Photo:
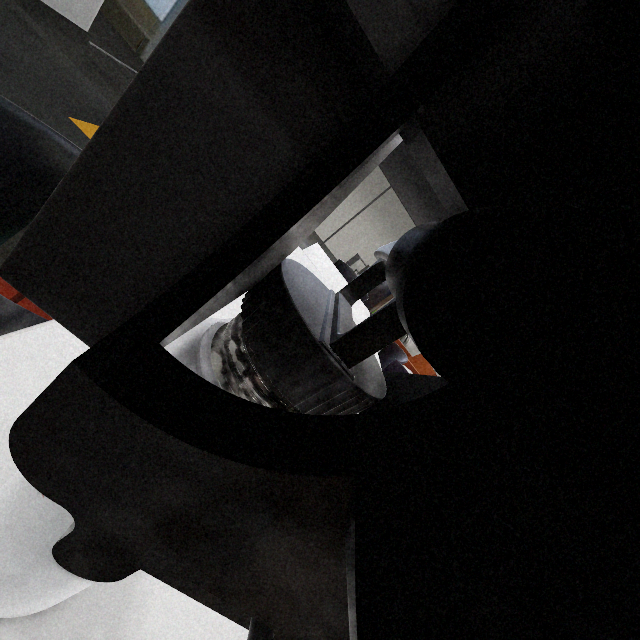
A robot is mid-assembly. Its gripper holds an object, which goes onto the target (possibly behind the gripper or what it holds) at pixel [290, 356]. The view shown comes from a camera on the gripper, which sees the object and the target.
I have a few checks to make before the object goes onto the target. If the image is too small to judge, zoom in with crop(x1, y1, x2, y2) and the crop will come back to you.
crop(190, 250, 440, 500)
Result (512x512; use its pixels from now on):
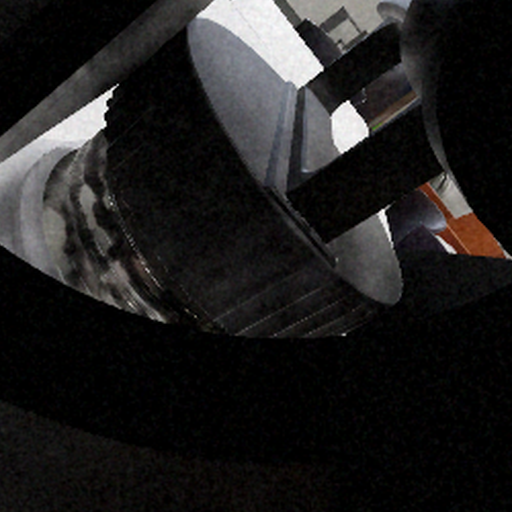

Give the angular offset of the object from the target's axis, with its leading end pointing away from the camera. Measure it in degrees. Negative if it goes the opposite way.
-1

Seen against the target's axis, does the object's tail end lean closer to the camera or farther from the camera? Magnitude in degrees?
1 degree farther

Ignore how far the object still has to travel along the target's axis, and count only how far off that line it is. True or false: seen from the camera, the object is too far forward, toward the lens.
True

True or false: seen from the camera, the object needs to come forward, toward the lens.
False
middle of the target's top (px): [205, 218]
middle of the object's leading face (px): [225, 206]
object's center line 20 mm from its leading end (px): [298, 153]
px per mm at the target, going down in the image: 4.4
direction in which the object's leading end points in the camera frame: [-0.77, 0.57, 0.28]
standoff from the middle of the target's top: 7 mm
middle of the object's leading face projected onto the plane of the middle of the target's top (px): [202, 223]
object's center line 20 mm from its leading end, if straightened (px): [298, 154]
